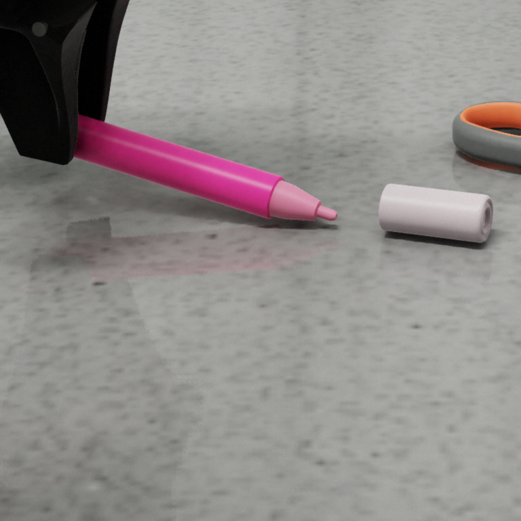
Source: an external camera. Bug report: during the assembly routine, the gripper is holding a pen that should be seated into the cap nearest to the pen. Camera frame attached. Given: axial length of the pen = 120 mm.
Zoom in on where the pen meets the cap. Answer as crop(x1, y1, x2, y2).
crop(270, 100, 460, 290)
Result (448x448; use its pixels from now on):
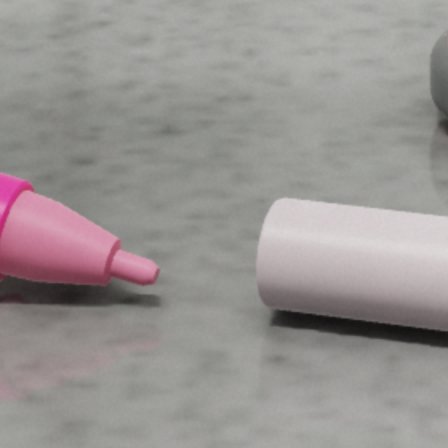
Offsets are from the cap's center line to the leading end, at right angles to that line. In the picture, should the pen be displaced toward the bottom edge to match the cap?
No
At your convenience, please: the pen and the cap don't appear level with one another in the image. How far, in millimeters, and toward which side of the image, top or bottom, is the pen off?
Toward the bottom, 5.5 mm
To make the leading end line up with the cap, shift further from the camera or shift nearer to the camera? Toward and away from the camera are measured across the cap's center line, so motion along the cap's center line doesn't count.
Further
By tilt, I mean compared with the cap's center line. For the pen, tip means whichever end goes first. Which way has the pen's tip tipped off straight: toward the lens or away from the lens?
Away from the lens, by 7°.
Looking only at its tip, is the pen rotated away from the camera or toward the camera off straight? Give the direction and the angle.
Away from the camera, 7°
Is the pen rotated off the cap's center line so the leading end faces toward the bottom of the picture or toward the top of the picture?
Down
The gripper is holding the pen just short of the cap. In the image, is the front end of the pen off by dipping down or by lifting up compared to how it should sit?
down
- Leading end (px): (156, 276)
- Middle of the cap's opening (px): (275, 252)
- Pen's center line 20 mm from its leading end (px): (31, 237)
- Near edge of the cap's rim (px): (259, 250)
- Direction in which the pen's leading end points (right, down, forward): [0.91, 0.30, -0.27]
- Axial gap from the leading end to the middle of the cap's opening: 16.9 mm
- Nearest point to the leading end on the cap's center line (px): (167, 239)
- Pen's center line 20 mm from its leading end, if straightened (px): (31, 260)
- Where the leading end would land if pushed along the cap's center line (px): (264, 289)
